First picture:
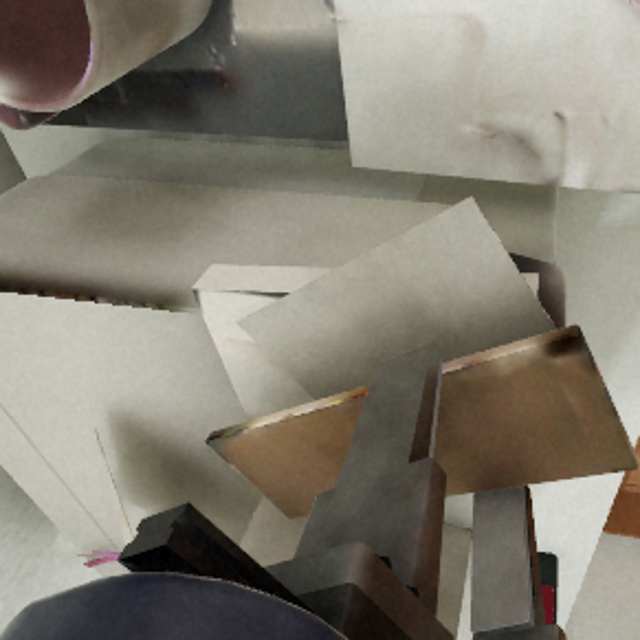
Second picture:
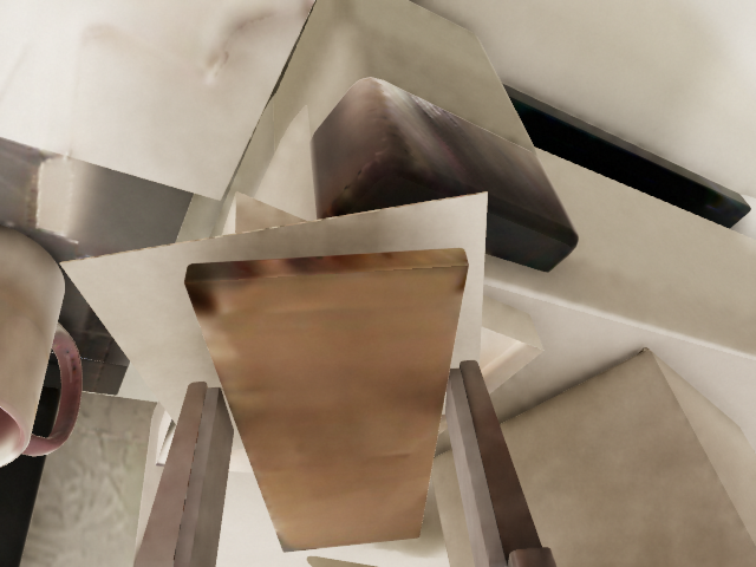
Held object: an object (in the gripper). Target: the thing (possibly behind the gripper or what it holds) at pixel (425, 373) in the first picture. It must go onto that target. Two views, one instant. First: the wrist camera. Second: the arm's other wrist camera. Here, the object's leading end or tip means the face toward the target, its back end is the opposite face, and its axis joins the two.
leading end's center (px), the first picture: (402, 441)
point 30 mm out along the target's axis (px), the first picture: (407, 439)
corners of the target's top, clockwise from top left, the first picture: (234, 322), (471, 195), (619, 425), (397, 480)
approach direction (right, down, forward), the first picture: [0.19, -0.66, 0.72]
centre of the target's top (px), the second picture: (313, 351)
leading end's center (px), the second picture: (345, 434)
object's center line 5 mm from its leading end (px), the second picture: (345, 451)
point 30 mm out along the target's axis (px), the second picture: (320, 445)
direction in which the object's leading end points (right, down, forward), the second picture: [-0.07, -0.73, 0.68]
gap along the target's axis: 24.0 mm
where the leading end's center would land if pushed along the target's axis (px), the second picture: (337, 363)
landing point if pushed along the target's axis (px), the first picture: (416, 390)
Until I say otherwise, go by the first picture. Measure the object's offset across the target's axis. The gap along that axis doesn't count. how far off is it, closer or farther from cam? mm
farther, 9.9 mm
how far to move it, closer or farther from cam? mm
closer, 9.9 mm
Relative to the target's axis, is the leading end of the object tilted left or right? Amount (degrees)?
right, 1°
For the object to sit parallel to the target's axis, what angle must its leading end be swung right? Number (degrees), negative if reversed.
-1
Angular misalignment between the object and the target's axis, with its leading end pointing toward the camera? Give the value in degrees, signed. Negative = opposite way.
-3
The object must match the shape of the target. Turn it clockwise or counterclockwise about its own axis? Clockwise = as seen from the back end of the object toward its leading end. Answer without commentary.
counterclockwise
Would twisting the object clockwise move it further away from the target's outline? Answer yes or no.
Yes
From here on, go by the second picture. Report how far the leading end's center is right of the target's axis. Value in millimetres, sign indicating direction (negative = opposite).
6.8
